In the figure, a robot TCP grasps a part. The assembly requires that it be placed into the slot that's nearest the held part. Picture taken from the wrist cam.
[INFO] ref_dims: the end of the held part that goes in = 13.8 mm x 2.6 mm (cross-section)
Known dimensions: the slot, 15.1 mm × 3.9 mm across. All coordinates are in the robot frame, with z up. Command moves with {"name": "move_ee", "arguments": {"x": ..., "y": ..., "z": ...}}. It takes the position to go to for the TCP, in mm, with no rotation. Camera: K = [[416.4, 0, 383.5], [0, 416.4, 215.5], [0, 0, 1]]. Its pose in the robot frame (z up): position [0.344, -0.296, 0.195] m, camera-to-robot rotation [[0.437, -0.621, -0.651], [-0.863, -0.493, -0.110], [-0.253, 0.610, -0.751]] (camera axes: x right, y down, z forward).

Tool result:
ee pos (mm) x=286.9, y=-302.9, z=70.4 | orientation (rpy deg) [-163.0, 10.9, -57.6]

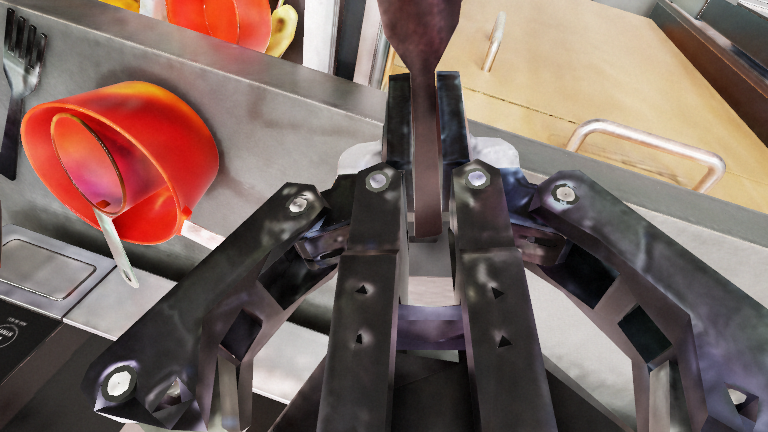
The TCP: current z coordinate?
70.4
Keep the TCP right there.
{"name": "move_ee", "arguments": {"x": 286.9, "y": -302.9, "z": 70.4}}
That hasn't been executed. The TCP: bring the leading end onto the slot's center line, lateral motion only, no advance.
{"name": "move_ee", "arguments": {"x": 284.5, "y": -300.5, "z": 71.0}}
